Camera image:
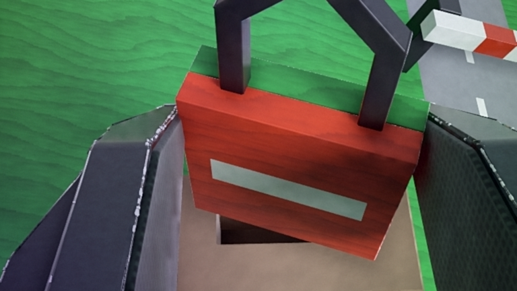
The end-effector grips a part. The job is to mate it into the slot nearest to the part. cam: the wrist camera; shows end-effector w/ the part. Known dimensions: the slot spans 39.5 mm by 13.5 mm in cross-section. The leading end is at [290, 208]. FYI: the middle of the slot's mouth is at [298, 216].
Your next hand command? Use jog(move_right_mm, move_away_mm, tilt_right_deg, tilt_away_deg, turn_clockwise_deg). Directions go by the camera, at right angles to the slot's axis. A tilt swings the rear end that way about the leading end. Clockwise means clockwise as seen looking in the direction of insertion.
jog(1.9, 8.1, 0, -1, -19)
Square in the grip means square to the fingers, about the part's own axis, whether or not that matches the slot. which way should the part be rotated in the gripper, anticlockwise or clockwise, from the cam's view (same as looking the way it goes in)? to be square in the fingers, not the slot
anticlockwise
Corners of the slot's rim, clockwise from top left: [216, 193], [375, 190], [382, 240], [216, 244]
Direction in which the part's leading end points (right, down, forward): [-0.01, 0.53, 0.85]
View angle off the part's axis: 26 deg
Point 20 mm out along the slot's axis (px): [303, 177]
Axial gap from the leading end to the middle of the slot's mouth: 20.8 mm
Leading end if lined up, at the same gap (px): [304, 175]
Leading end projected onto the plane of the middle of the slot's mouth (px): [285, 246]
